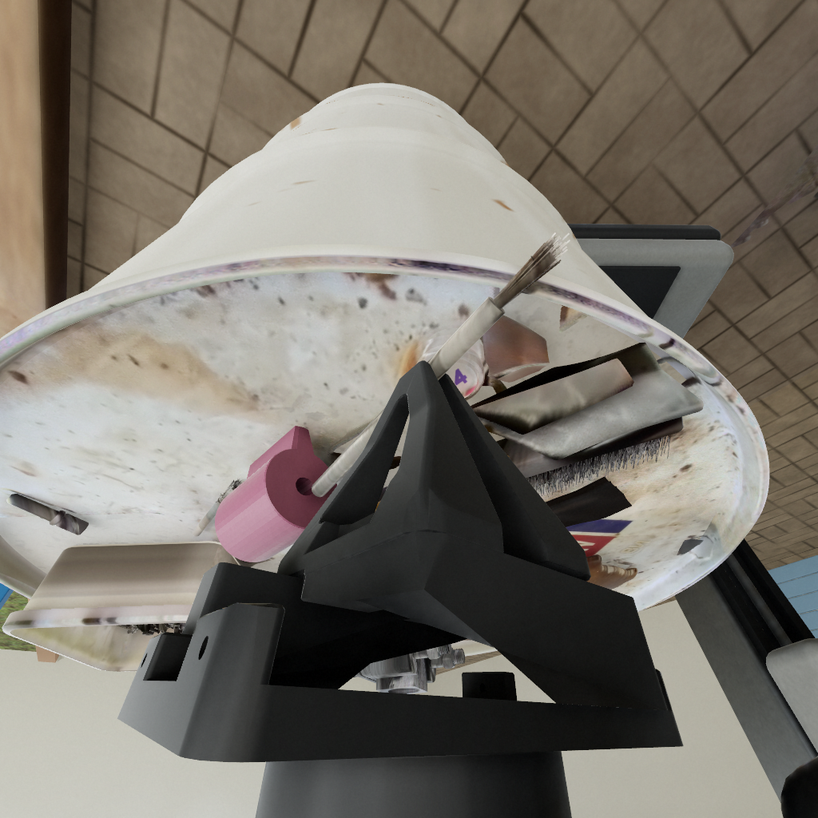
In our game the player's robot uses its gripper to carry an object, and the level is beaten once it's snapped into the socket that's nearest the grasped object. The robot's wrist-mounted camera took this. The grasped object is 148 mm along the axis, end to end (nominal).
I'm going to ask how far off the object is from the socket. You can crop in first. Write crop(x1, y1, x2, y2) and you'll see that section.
crop(260, 450, 360, 550)
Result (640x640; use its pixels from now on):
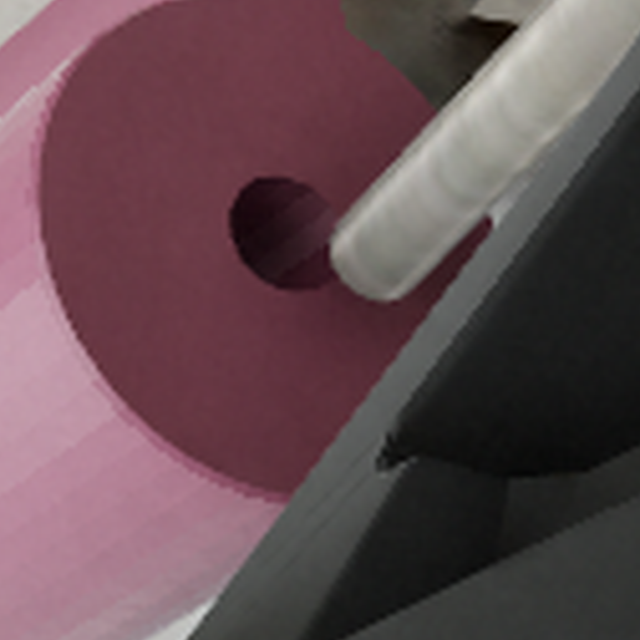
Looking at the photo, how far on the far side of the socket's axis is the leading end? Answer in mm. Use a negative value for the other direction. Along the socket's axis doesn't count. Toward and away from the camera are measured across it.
3.9
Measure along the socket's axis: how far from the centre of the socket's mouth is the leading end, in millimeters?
0.6 mm
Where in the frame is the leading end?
(365, 265)
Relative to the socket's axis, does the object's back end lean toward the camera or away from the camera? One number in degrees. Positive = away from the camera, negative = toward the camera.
-0.3
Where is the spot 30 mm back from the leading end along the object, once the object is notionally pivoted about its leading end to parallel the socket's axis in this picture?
(617, 92)
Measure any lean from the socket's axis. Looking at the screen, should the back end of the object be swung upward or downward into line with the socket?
downward
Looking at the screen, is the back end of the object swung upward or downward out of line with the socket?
upward
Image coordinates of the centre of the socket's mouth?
(288, 233)
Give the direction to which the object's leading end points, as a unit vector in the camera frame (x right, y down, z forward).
[-0.63, 0.61, 0.48]
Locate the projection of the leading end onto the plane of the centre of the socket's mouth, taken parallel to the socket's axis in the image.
(360, 268)
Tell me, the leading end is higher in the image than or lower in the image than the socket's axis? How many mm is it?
Lower, 5.4 mm
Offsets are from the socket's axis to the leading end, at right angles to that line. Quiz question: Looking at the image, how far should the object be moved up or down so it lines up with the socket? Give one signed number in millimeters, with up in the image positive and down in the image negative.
+5.4 mm
